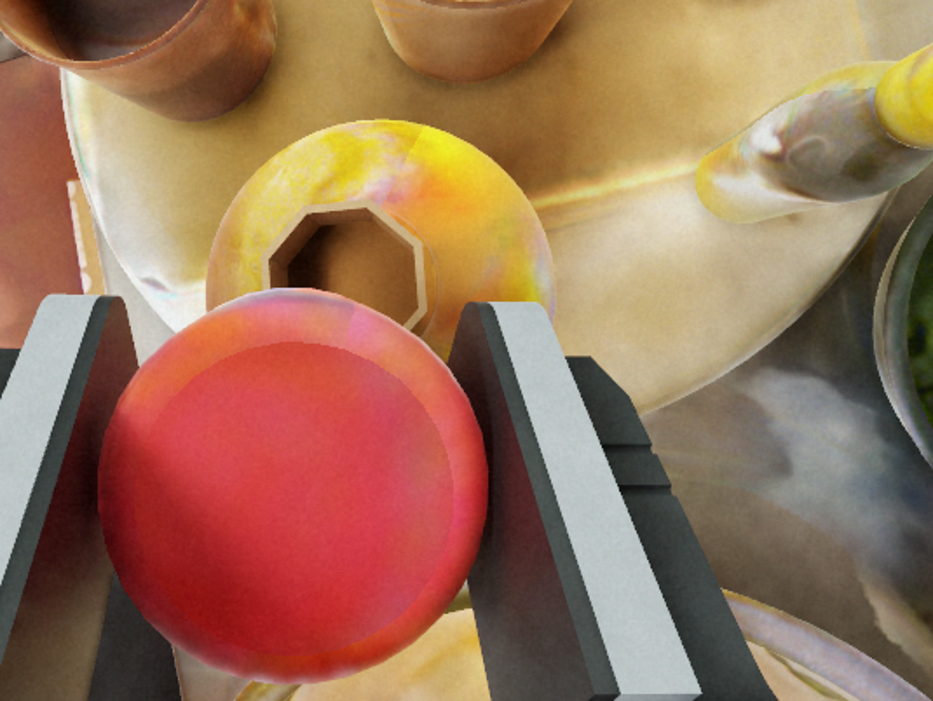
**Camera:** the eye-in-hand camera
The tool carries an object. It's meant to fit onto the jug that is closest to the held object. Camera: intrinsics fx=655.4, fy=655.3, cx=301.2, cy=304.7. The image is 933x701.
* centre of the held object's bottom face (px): x=292, y=435
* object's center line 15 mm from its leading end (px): x=294, y=475
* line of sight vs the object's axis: 15 degrees
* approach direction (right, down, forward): [0.19, 0.01, 0.98]
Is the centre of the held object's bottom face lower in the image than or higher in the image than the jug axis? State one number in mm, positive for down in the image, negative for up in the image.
19.8
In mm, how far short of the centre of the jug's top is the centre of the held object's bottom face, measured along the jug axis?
Unclear from nearly end-on: probably 27 to 39 mm. A look from the side would help.
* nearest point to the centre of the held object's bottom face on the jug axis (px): x=304, y=271
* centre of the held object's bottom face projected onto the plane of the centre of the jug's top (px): x=333, y=398
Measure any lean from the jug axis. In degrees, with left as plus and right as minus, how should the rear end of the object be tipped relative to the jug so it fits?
+12°
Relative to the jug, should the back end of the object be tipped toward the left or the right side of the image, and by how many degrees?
Toward the left side, 12 degrees
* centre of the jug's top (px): x=342, y=283
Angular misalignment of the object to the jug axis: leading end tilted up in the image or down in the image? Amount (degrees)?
up, 4 degrees
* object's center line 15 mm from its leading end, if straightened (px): x=260, y=463
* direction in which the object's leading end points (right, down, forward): [-0.03, -0.06, 1.00]
